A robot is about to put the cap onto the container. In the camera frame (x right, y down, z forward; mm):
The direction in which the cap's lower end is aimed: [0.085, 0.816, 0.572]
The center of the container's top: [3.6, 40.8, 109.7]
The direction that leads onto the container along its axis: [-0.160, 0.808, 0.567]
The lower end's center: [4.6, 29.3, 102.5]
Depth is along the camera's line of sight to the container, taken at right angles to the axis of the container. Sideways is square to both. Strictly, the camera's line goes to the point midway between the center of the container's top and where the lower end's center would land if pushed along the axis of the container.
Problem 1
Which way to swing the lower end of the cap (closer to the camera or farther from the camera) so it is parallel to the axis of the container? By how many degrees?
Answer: closer, 4 degrees
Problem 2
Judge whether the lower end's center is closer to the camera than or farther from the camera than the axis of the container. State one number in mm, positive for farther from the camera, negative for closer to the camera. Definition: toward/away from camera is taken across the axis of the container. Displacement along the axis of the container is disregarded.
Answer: 0.3
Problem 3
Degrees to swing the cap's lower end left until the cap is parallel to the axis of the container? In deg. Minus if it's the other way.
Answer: 14
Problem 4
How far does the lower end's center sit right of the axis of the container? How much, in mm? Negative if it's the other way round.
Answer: -1.4
